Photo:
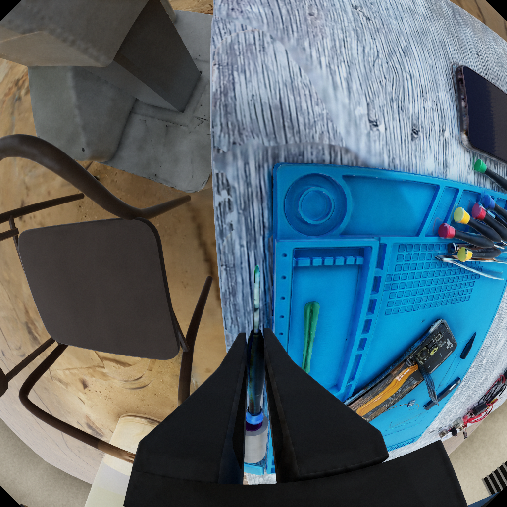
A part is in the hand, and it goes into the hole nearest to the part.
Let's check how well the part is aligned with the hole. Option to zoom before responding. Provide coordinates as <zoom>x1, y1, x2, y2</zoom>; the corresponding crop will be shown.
<zoom>200, 370, 300, 470</zoom>
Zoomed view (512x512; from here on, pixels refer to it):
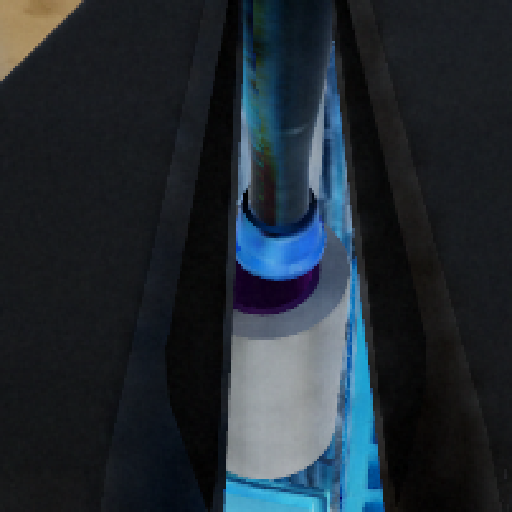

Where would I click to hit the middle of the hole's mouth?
[262, 268]

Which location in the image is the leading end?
[278, 243]

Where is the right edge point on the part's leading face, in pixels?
[325, 243]

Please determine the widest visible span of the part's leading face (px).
95

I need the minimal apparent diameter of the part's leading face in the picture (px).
77

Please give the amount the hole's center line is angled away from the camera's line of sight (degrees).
30.5

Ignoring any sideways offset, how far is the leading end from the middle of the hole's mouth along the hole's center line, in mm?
7.6 mm

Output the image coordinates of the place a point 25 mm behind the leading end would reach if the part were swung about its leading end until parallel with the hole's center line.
[279, 142]

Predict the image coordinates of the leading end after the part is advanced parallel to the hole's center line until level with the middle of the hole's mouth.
[277, 269]

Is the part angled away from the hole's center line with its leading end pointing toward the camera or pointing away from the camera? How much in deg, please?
4.5° away
